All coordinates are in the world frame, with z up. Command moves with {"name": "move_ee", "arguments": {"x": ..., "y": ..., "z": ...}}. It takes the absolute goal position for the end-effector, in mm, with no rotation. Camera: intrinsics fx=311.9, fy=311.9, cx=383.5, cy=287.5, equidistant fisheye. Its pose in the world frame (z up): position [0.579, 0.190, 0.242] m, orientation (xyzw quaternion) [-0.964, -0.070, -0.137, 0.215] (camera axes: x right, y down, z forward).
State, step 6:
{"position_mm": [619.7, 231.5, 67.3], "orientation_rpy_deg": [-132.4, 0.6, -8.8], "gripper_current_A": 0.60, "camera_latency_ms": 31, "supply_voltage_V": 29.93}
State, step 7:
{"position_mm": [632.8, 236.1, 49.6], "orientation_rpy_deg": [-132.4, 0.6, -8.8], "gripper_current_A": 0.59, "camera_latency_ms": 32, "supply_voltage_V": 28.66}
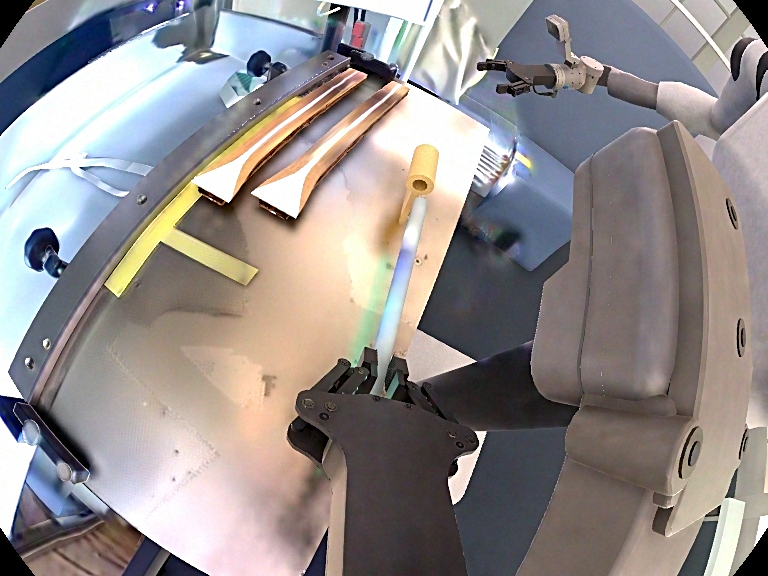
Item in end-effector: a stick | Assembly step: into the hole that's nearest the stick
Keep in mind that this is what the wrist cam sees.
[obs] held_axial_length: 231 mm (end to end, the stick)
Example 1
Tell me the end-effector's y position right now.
236.1

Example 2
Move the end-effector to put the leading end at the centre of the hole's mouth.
{"name": "move_ee", "arguments": {"x": 628.9, "y": 248.7, "z": 57.6}}
